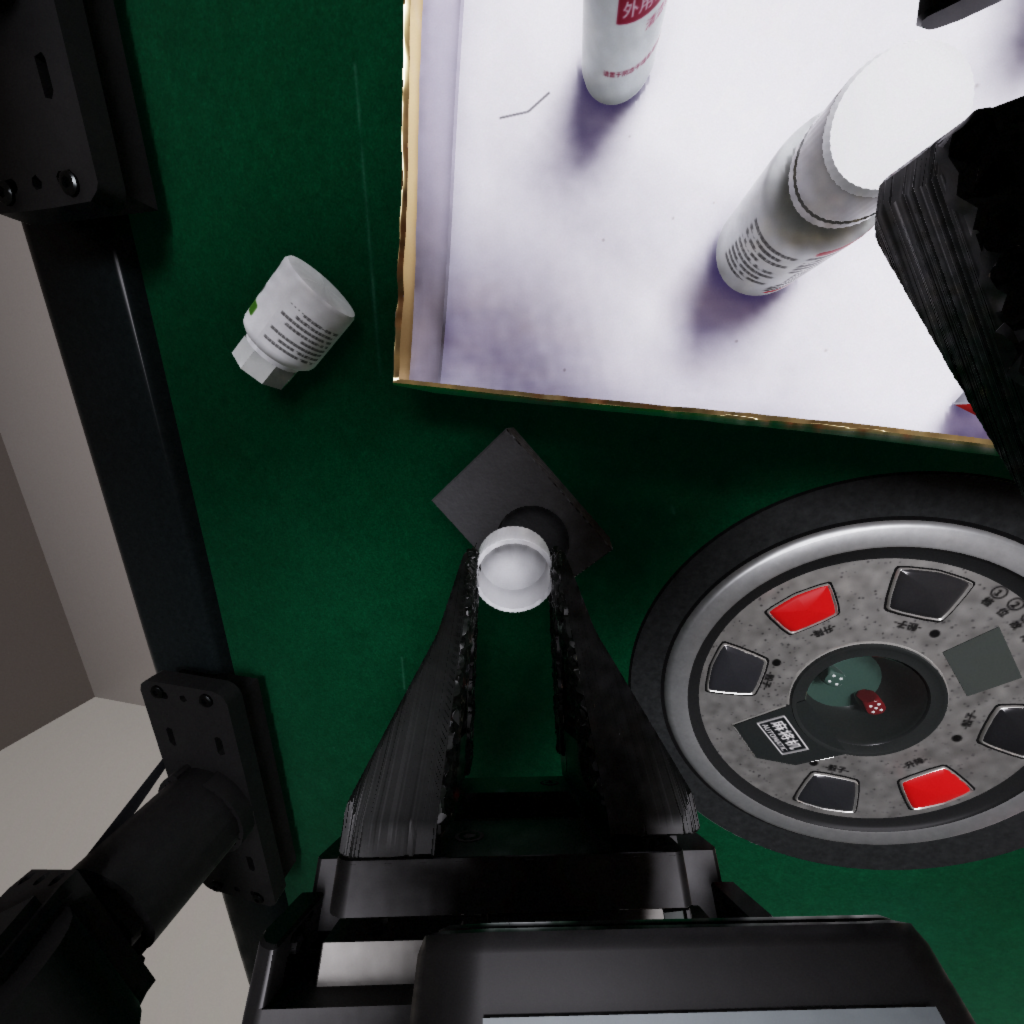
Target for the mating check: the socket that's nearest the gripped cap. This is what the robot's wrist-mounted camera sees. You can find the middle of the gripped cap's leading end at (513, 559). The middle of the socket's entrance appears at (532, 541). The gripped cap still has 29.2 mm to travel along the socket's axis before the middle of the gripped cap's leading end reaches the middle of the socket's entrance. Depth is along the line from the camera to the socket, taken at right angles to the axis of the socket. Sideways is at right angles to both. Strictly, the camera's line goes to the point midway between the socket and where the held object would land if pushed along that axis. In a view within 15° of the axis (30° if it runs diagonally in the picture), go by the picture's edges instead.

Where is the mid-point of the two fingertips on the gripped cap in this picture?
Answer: (514, 554)

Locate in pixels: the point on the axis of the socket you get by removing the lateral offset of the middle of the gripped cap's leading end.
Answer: (523, 564)

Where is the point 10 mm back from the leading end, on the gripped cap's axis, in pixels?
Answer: (513, 570)

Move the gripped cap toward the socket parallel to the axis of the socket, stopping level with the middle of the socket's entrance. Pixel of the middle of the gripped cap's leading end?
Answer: (524, 536)

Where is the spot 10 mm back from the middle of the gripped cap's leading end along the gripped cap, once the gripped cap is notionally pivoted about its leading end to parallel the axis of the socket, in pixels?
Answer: (509, 568)

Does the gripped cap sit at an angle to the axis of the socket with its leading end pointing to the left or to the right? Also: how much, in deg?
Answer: 11.0° left

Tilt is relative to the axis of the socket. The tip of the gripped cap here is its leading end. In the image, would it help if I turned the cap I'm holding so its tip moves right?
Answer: Yes

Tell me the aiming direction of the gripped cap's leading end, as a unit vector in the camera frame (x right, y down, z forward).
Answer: [0.00, -0.30, 0.95]

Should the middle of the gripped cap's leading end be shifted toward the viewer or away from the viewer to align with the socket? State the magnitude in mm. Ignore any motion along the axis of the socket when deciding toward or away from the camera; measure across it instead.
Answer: 1 mm away
